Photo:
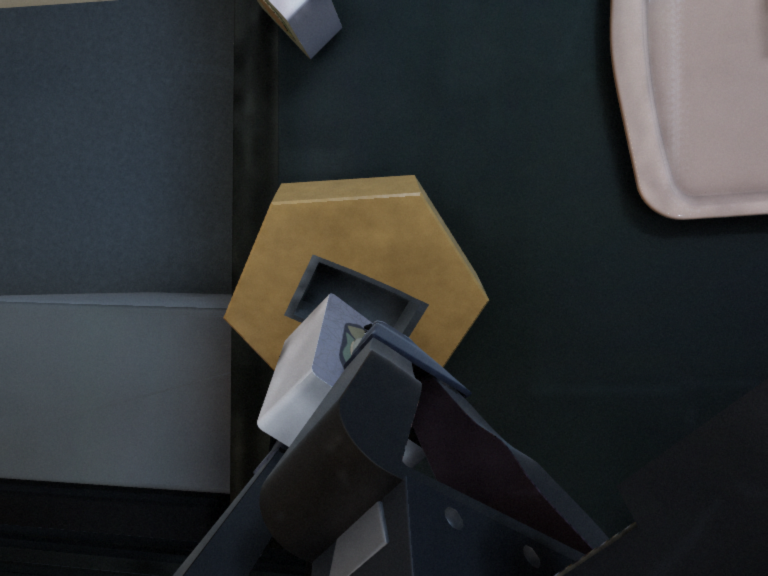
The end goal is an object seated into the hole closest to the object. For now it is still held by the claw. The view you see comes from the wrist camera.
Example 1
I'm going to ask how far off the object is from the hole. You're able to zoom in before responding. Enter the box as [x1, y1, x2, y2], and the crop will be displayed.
[240, 230, 450, 440]
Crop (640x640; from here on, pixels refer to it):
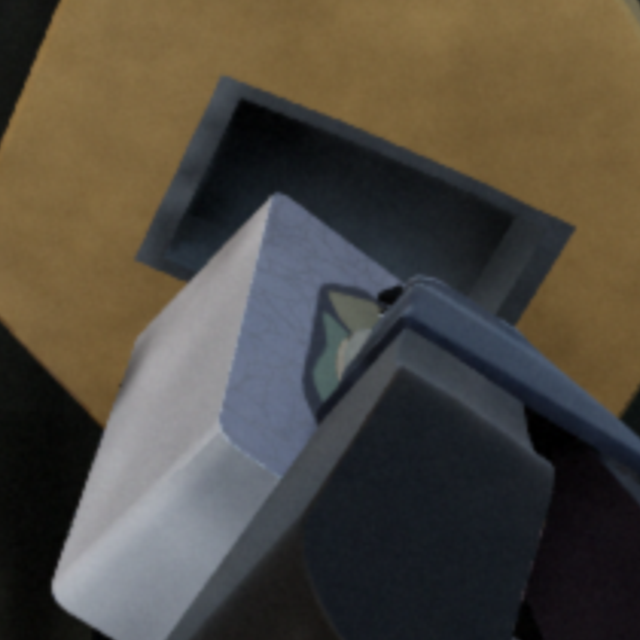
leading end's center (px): [354, 366]
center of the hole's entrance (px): [355, 243]
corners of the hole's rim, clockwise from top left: [242, 94], [549, 226], [456, 377], [161, 261]
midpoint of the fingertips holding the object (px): [360, 463]
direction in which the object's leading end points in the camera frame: [0.02, -0.47, 0.88]
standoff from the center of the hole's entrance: 27.8 mm
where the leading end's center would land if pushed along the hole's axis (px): [357, 226]
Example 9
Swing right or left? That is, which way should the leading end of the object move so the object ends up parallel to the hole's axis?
left
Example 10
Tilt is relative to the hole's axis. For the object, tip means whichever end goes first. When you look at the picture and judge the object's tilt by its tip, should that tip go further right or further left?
The tip should go further left.
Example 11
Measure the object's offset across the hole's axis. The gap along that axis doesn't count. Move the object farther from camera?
Yes
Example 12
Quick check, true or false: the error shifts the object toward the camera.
True
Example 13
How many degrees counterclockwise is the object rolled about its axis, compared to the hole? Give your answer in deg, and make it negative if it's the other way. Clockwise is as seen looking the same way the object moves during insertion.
-15
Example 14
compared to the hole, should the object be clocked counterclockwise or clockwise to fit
counterclockwise
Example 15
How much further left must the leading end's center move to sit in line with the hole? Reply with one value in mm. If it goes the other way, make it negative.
0.2
